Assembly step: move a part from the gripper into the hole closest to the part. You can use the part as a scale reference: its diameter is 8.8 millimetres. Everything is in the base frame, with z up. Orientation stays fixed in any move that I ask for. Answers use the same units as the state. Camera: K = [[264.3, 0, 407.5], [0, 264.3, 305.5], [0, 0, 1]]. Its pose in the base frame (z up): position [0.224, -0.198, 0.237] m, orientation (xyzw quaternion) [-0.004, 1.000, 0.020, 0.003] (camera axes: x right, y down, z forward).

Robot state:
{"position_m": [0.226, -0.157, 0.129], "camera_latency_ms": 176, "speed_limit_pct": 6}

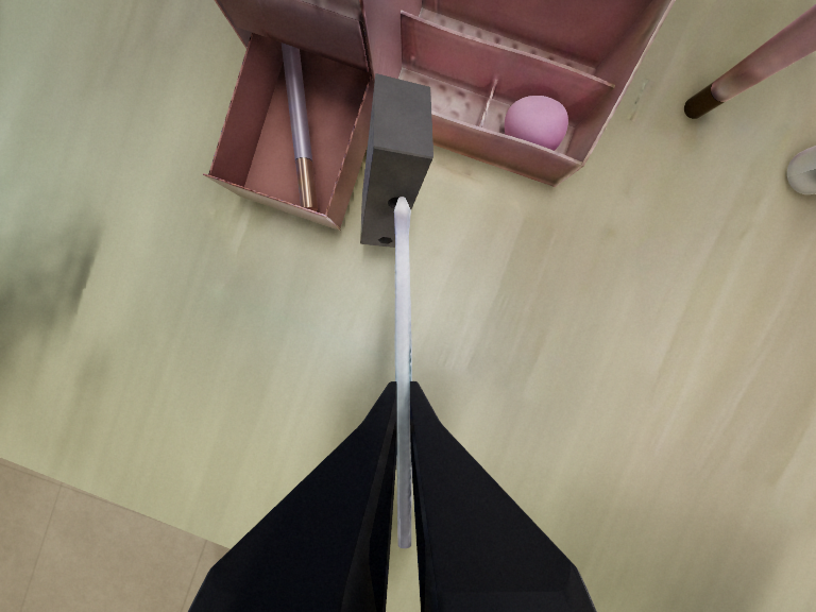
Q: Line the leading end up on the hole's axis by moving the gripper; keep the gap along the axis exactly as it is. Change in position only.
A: [0.003, 0.002, -0.006]
